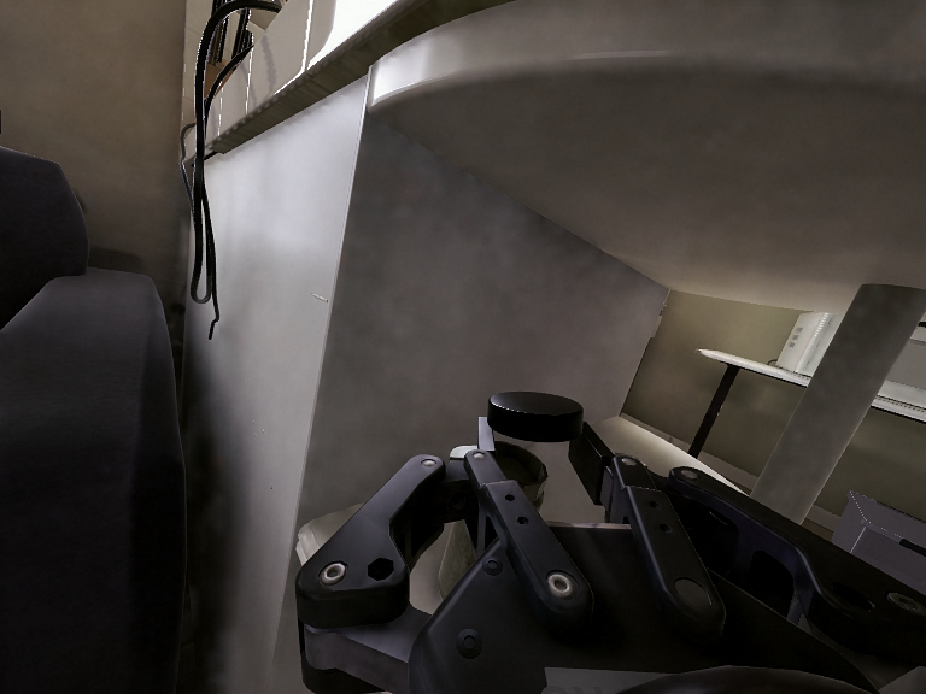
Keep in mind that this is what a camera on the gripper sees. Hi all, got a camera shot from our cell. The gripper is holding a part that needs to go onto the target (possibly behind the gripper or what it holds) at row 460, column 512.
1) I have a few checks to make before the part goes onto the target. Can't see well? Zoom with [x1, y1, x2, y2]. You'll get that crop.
[460, 390, 650, 580]
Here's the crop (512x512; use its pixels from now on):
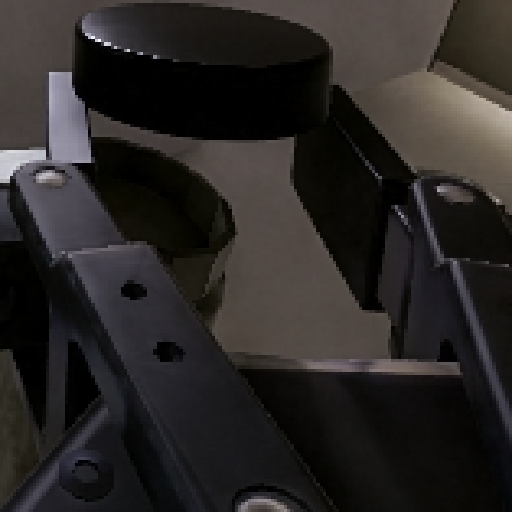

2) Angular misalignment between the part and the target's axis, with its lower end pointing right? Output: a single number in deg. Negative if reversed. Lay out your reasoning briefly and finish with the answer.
Lower end at [196, 94]
10 mm back along its center line: [199, 40]
If it were straight, that would be at [212, 44]
The difference has a component of 14.2 px left
At about 5.78 px/mm, that's 14.2 / 5.78 = 2.5 mm
Its rear end leans asin(2.5 / 10) = 14° that way, so its lower end points right
So: 14

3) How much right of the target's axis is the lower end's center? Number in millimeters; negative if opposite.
4.2

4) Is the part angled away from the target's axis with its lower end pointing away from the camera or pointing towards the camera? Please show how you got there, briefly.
Lower end at [196, 94]
10 mm back along its center line: [199, 40]
If it were straight, that would be at [212, 44]
The difference has a component of 1.2 px away from the camera
At about 1.81 px/mm, that's 1.2 / 1.81 = 0.7 mm
Its rear end leans asin(0.7 / 10) = 4° that way, so its lower end points towards the camera
So: towards

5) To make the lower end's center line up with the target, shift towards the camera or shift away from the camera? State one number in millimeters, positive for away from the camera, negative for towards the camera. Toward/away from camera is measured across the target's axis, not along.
9.0

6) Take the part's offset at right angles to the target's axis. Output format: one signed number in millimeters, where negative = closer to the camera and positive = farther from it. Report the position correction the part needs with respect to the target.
9.0
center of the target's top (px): [140, 191]
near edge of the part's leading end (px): [181, 138]
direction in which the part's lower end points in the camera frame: [-0.04, 1.00, 0.09]
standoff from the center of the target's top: 27.1 mm
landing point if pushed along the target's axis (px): [153, 222]
